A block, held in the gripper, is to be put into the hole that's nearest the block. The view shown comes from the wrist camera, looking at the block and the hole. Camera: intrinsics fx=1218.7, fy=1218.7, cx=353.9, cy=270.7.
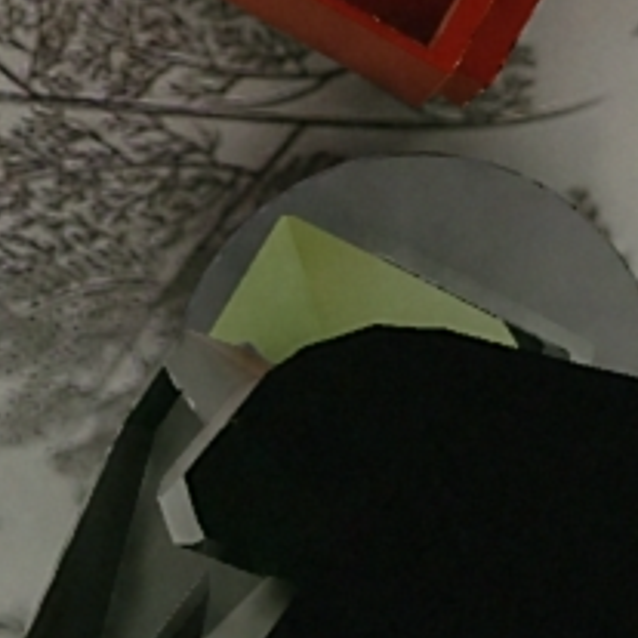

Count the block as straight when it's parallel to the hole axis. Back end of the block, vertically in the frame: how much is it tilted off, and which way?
23°, down

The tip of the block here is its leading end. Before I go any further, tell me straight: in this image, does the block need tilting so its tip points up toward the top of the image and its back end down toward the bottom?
No

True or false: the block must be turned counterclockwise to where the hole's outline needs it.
True

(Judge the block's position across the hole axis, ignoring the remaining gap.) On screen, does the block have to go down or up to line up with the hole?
Down

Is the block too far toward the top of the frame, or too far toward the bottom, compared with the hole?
Too far toward the top

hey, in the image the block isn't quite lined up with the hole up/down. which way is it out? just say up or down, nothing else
up

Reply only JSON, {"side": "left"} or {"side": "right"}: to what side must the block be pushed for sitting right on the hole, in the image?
{"side": "right"}
